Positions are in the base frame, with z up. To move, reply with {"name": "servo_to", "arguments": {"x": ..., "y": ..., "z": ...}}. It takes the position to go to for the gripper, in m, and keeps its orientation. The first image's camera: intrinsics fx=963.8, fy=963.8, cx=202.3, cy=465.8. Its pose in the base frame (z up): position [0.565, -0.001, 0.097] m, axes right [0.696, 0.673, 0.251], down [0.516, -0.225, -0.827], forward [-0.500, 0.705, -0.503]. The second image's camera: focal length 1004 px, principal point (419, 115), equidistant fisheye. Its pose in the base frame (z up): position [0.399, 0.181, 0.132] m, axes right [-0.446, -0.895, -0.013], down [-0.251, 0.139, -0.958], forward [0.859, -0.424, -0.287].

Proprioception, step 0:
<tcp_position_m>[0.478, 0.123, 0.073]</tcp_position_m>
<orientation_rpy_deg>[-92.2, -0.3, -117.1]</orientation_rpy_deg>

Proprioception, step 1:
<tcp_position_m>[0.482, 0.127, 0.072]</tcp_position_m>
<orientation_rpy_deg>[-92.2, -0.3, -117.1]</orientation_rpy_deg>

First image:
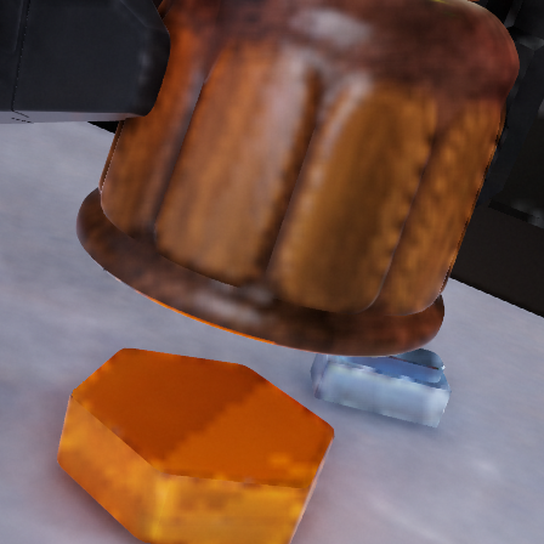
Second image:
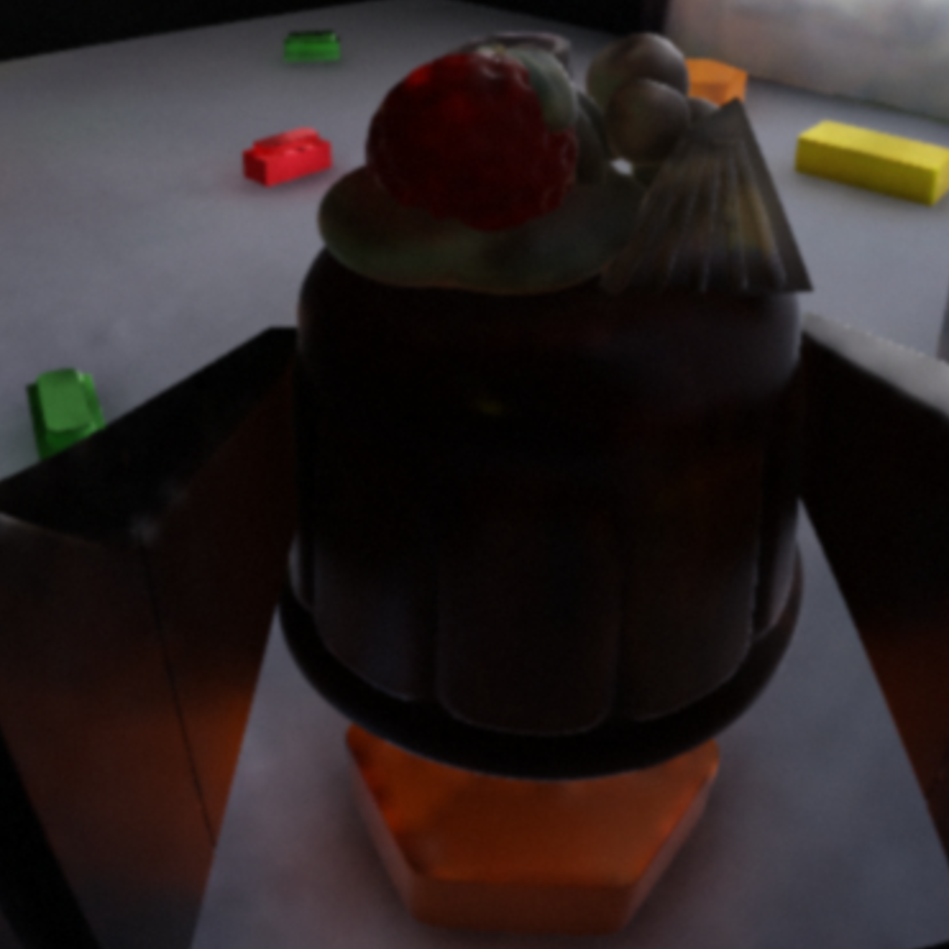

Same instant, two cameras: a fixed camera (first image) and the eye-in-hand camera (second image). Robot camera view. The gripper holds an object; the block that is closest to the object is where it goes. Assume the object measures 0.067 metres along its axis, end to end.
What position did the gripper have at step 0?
[0.478, 0.123, 0.073]

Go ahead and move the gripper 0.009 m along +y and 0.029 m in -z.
{"name": "servo_to", "arguments": {"x": 0.482, "y": 0.136, "z": 0.043}}
